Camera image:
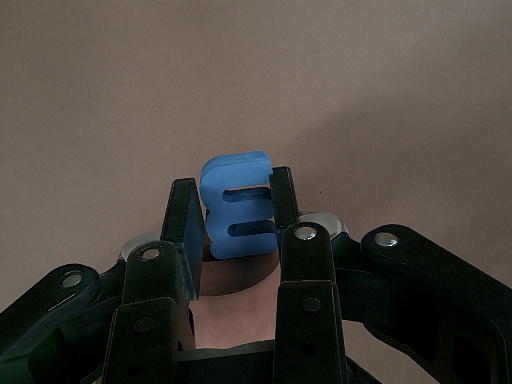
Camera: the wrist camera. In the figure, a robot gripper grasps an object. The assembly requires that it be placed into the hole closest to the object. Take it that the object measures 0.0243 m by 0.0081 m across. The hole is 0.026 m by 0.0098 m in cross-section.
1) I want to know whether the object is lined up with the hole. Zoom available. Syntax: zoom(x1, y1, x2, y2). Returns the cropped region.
zoom(140, 100, 380, 340)
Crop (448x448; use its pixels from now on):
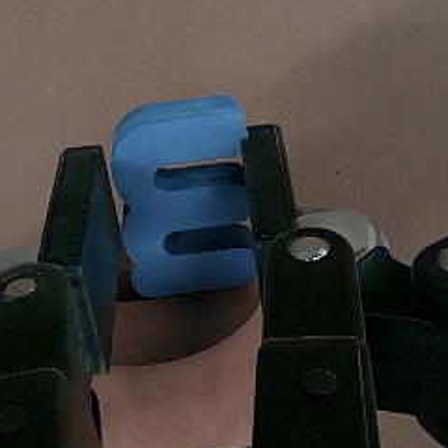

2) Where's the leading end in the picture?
(196, 280)

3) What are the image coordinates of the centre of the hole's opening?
(149, 283)

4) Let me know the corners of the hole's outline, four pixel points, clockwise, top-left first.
(85, 274), (215, 261), (217, 292), (80, 306)

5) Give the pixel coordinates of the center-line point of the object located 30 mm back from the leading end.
(179, 143)

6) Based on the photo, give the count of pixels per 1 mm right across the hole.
5.2

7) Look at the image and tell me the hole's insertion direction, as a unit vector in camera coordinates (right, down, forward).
[0.09, 0.86, 0.51]

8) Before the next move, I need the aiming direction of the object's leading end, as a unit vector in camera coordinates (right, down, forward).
[0.09, 0.86, 0.51]

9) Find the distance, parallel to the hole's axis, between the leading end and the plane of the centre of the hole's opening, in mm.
1 mm

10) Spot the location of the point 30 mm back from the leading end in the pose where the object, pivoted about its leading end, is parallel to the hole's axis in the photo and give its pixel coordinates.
(178, 143)

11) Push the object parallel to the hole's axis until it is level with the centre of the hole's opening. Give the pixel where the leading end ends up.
(196, 283)

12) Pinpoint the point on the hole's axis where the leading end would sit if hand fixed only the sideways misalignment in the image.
(149, 280)

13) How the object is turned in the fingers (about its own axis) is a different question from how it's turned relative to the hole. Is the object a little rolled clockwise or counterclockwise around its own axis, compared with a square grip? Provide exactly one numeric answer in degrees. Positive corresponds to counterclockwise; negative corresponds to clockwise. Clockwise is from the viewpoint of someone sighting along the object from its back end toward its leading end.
1

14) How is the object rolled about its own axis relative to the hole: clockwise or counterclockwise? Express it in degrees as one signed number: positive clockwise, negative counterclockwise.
-1

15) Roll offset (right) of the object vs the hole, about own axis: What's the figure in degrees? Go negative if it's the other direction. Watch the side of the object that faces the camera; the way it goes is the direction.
1

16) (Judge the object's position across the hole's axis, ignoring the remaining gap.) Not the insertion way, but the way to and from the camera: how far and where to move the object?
2 mm farther from the camera

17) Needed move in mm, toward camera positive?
-2 mm
